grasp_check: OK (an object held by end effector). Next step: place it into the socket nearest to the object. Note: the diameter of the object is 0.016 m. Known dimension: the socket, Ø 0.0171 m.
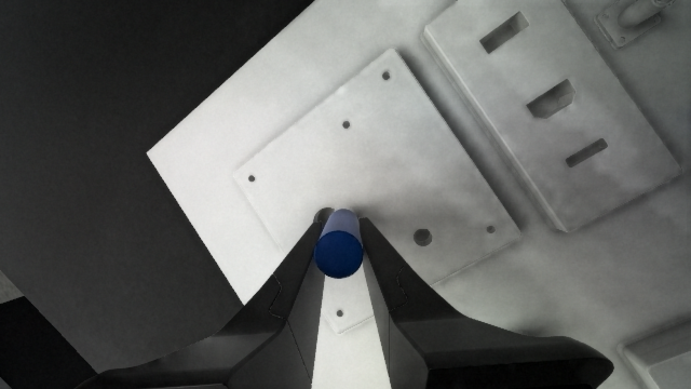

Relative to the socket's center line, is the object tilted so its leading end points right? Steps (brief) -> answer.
Leading end at (343, 224)
30 mm back along its center line: (340, 239)
If it were straight, that would be at (328, 239)
The difference has a component of 12.3 px right
At about 2.44 px/mm, that's 12.3 / 2.44 = 5.0 mm
Its tail end leans asin(5.0 / 30) = 10° that way, so its leading end points left
Answer: No
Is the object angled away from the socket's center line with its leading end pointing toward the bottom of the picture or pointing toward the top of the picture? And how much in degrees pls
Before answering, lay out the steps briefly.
Leading end at (343, 224)
30 mm back along its center line: (340, 239)
If it were straight, that would be at (328, 239)
The difference has a component of 0.6 px toward the top of the picture
At about 2.45 px/mm, that's 0.6 / 2.45 = 0.2 mm
Its tail end leans asin(0.2 / 30) = 0° that way
Answer: 0°
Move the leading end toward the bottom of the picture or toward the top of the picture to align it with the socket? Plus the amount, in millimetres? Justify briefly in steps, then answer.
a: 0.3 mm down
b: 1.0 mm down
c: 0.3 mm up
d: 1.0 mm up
Leading end at (343, 224), socket at (328, 223)
Gap along the axis ≈ 4.7 mm
Pushed straight in, it lands at (345, 222)
Its miss has a component of 1.9 px toward the top of the picture
Scale that way ≈ 1.83 px/mm
Offset = 1.9 / 1.83 = 1.0 mm
Answer: b
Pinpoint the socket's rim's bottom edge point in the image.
(328, 239)
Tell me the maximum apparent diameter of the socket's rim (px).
32 px
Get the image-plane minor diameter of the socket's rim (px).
30 px
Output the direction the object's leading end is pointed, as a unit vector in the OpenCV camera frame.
[0.02, -0.09, 1.00]
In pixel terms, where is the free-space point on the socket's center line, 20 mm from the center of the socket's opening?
(317, 232)
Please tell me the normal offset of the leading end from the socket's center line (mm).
9.1 mm
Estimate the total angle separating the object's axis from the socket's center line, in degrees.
10°
